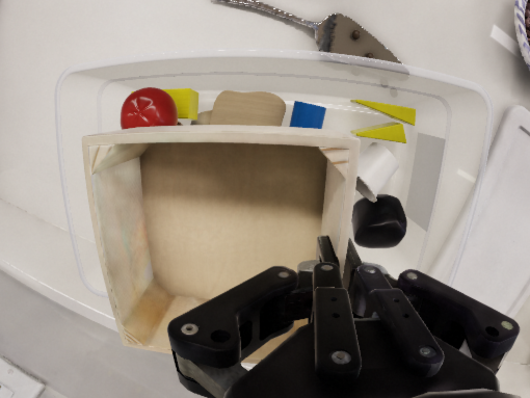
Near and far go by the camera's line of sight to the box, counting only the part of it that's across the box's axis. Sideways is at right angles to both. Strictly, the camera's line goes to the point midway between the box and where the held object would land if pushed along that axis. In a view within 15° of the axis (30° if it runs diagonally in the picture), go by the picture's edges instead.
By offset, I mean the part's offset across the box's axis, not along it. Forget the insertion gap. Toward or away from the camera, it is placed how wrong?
Too far away from the camera
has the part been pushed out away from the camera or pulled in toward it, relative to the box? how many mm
pushed out away from the camera, 19.8 mm
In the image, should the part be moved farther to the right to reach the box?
Yes
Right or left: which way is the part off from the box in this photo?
It's off to the left.
